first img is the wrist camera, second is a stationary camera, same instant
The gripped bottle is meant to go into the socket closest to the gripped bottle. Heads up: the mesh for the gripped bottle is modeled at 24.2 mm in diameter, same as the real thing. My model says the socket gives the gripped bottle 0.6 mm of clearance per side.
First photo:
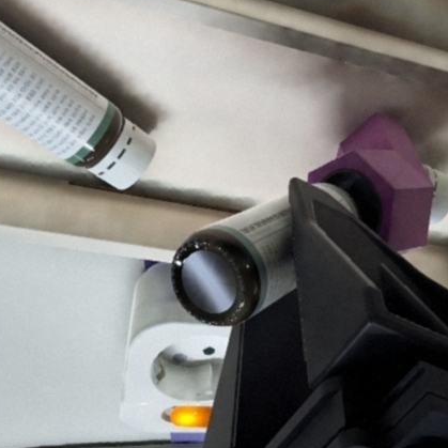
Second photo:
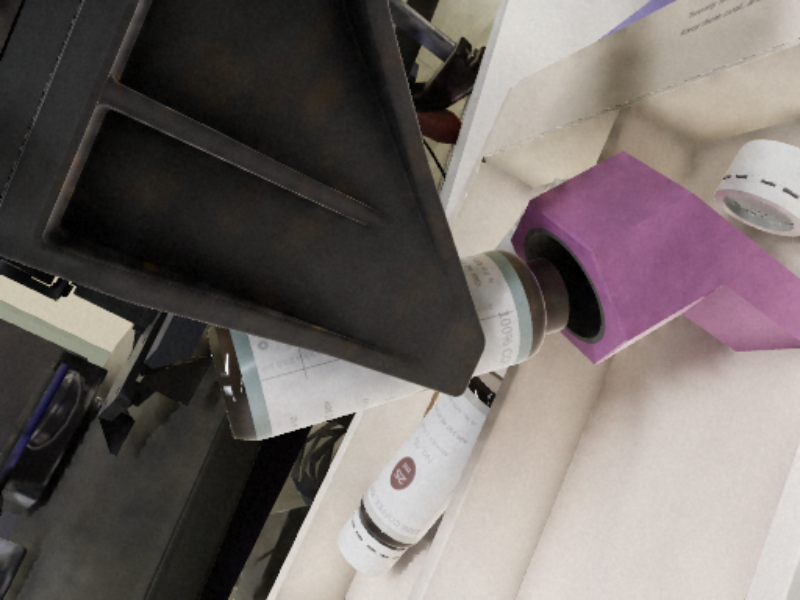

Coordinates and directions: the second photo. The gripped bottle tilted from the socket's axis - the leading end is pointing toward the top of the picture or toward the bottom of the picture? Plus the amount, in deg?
down, 12.9°
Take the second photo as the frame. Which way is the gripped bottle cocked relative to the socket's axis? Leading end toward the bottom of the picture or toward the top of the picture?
down
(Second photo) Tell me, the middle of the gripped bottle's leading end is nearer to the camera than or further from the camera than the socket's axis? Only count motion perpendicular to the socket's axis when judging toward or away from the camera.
nearer
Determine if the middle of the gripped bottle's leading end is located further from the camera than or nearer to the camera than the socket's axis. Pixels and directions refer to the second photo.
nearer
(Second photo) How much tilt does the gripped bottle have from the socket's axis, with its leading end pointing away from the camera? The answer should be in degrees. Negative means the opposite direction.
+5.7
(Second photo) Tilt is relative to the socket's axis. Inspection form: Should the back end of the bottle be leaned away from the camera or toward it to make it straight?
The back end should be leaned 5.7° away from the camera.
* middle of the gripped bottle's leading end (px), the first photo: (337, 214)
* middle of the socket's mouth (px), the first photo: (345, 211)
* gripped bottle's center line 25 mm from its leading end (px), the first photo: (300, 234)
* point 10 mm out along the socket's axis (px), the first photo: (327, 213)
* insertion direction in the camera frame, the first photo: [0.58, -0.08, 0.81]
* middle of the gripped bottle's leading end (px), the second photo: (548, 294)
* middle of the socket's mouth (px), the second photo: (562, 286)
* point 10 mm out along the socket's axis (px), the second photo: (523, 308)
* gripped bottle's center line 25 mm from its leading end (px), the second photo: (441, 323)
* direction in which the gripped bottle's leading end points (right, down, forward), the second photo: [0.93, -0.24, 0.26]
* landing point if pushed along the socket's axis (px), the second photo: (563, 285)
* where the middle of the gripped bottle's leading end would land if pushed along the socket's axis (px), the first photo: (345, 213)
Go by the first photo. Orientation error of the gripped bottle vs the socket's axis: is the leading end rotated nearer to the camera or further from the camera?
further
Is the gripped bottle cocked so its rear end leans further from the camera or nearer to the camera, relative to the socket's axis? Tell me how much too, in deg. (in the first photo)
nearer, 9.6°
